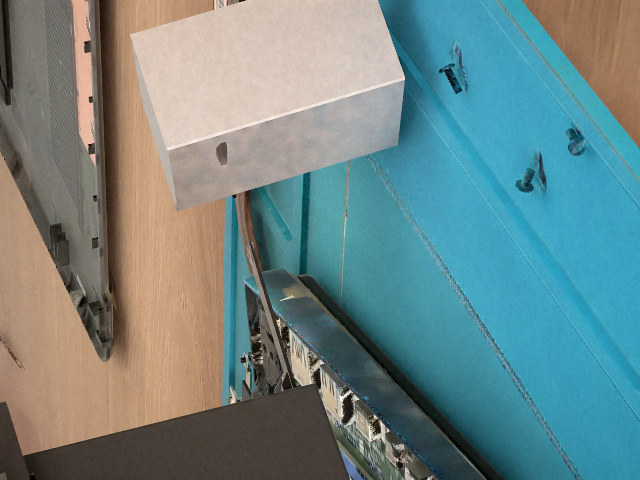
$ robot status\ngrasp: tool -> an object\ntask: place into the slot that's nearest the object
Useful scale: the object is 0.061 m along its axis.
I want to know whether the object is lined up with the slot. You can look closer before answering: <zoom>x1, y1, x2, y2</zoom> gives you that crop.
<zoom>80, 90, 450, 460</zoom>
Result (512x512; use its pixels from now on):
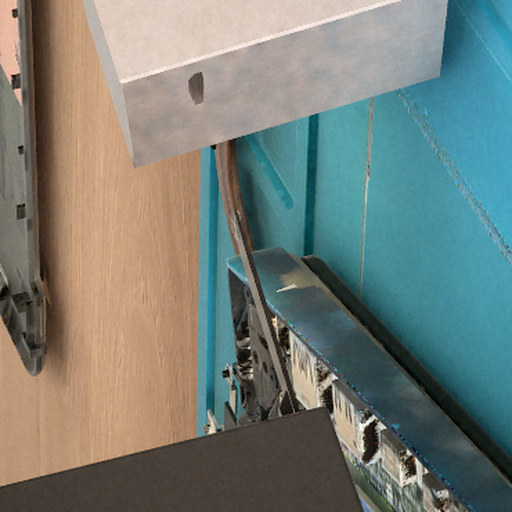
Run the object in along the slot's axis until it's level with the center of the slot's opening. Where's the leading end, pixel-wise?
(191, 87)
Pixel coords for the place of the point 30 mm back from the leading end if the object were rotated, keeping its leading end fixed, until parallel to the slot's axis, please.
(289, 388)
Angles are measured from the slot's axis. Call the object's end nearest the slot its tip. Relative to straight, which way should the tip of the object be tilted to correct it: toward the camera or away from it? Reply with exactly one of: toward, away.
toward
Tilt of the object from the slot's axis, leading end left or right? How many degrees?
right, 1.4°
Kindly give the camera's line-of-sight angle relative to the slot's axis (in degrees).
71.2°
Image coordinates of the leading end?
(235, 222)
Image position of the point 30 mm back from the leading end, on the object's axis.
(283, 386)
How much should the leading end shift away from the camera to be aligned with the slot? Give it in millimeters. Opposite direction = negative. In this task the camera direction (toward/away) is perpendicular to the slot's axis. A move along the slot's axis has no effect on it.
1.8
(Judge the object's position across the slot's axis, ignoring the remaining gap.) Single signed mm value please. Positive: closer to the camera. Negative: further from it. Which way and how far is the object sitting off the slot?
1.8
